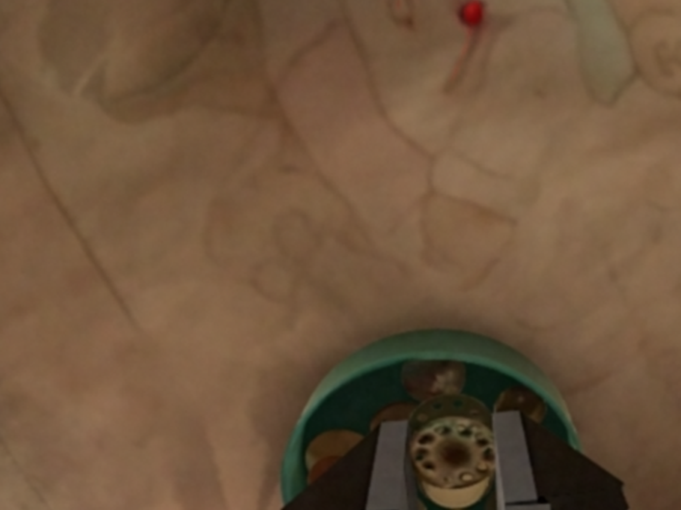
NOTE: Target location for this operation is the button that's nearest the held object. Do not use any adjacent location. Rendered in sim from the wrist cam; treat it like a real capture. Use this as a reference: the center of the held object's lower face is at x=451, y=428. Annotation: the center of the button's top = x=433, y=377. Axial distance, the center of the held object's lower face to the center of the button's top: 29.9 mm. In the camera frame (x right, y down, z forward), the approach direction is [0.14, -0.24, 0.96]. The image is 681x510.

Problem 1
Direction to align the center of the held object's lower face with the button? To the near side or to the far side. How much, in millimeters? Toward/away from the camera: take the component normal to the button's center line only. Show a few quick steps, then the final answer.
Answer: Leading end at x=451, y=428, button at x=433, y=377
Gap along the axis ≈ 29.9 mm
Pushed straight on, it lands at x=449, y=375
Its miss has a component of 1.7 px to the near side
Scale that way ≈ 3.27 px/mm
Offset = 1.7 / 3.27 = 0.5 mm
So: 0.5 mm to the far side
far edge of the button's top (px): x=433, y=406
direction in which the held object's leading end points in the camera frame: [0.12, -0.33, 0.94]
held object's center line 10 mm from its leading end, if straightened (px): x=451, y=450
